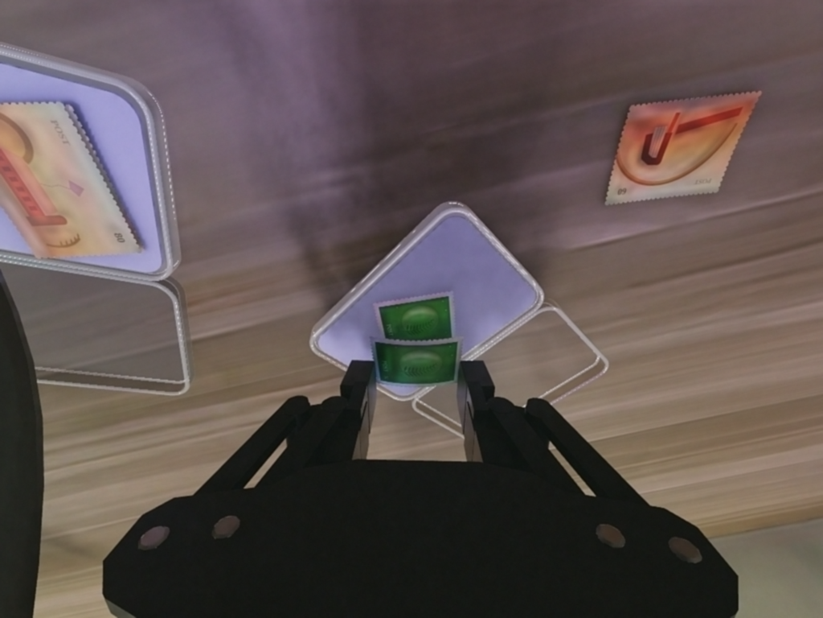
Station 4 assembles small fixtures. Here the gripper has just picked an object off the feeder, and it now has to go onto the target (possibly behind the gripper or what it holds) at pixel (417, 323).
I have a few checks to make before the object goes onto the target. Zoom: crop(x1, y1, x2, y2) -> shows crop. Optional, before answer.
crop(310, 270, 460, 420)
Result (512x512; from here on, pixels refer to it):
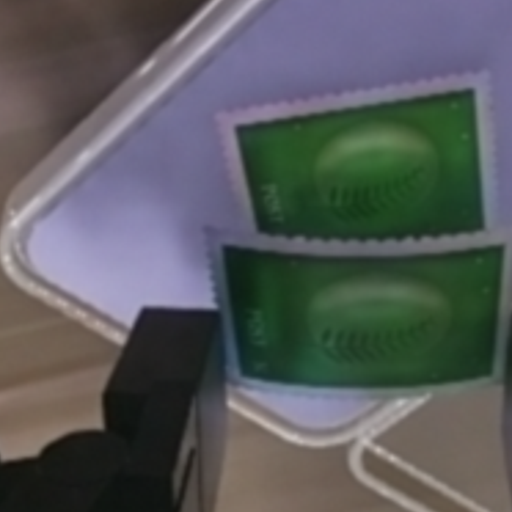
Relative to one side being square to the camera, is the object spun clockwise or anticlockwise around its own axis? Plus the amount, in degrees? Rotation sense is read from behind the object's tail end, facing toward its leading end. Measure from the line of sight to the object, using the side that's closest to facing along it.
Anticlockwise, 1°
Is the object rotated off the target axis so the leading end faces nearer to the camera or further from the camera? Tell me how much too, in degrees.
Nearer, 5°
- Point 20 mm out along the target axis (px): [386, 305]
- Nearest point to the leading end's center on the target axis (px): [386, 307]
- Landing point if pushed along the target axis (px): [346, 181]
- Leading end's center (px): [365, 308]
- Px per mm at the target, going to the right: 8.8
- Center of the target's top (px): [365, 180]
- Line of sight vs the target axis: 39°
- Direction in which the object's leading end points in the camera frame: [0.01, -0.68, 0.74]
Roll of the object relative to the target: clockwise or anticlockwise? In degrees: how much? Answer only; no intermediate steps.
Clockwise, 5°
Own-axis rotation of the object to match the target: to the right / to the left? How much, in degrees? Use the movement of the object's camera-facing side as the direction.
Left, 5°
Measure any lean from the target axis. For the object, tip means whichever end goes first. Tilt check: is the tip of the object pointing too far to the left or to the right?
right
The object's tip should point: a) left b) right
a
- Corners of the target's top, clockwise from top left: [213, 111], [492, 69], [501, 241], [253, 279]
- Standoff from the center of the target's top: 20.3 mm
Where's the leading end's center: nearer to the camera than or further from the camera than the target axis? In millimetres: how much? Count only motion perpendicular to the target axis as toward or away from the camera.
Nearer, 0.3 mm
